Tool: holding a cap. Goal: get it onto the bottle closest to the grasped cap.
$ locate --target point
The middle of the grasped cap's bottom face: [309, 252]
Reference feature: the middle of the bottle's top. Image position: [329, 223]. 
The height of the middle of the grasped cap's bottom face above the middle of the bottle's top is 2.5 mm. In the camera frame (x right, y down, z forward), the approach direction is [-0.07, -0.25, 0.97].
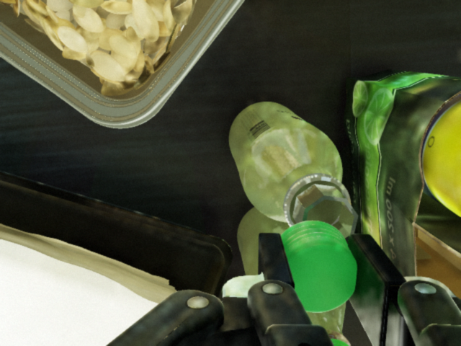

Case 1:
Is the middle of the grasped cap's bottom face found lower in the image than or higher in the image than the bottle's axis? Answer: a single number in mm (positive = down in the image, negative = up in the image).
9.8
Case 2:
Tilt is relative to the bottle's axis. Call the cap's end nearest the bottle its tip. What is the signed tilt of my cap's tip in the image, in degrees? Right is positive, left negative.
3°
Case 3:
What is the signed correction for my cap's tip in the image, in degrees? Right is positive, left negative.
-3°
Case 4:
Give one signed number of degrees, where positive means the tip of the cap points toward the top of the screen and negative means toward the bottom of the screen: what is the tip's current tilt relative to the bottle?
3
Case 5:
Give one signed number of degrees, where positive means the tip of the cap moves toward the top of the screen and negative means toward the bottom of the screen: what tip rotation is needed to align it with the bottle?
-3
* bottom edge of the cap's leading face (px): [307, 285]
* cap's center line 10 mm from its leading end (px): [314, 266]
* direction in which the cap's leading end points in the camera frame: [-0.02, -0.30, 0.95]
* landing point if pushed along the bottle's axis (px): [307, 250]
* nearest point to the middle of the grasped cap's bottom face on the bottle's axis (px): [331, 225]
